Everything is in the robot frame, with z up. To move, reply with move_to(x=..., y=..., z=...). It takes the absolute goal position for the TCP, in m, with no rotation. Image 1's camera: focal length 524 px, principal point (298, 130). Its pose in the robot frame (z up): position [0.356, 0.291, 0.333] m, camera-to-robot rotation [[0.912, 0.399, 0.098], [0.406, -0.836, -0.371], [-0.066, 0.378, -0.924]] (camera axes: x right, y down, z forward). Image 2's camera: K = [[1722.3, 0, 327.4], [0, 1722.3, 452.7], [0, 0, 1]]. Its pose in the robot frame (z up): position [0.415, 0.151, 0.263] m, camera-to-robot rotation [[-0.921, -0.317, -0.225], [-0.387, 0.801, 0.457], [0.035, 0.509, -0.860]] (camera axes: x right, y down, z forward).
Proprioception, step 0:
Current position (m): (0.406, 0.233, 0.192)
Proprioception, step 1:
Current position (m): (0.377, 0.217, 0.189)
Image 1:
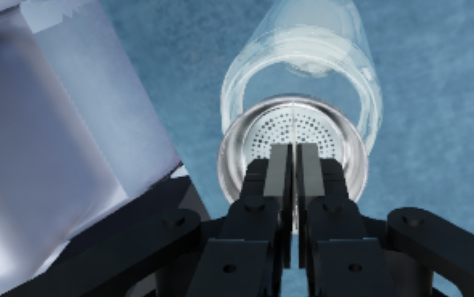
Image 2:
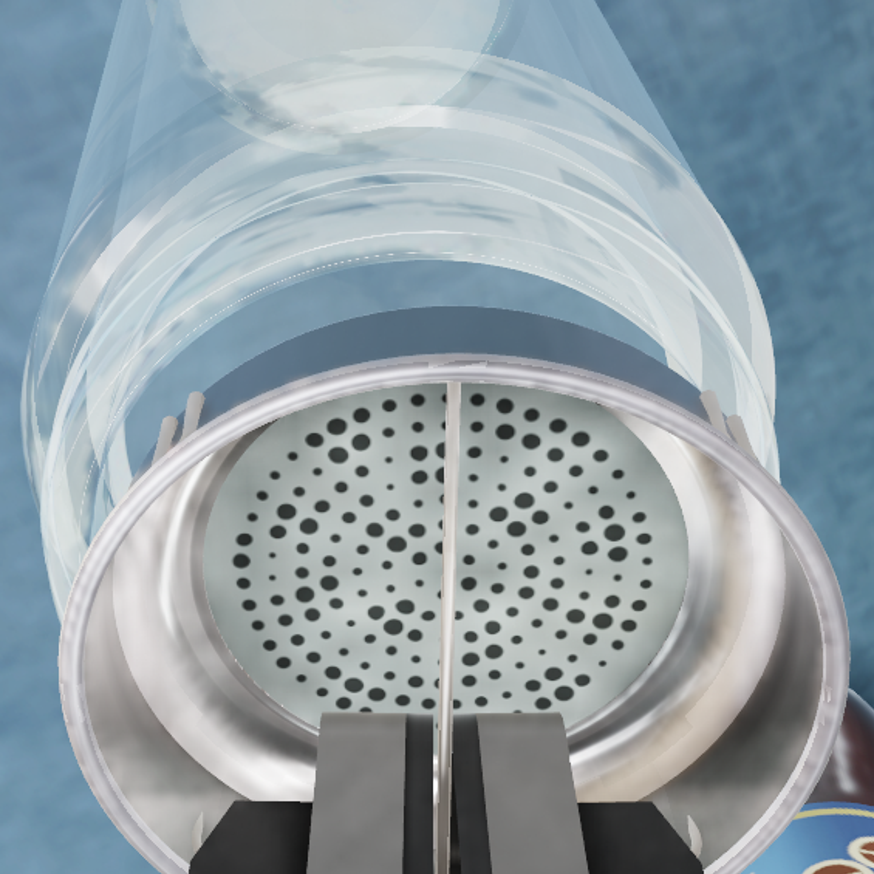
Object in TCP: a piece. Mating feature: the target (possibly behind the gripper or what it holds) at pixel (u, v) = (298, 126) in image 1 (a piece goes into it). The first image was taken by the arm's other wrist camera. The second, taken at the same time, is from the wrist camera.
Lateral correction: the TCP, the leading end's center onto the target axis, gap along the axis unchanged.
move_to(x=0.376, y=0.223, z=0.189)
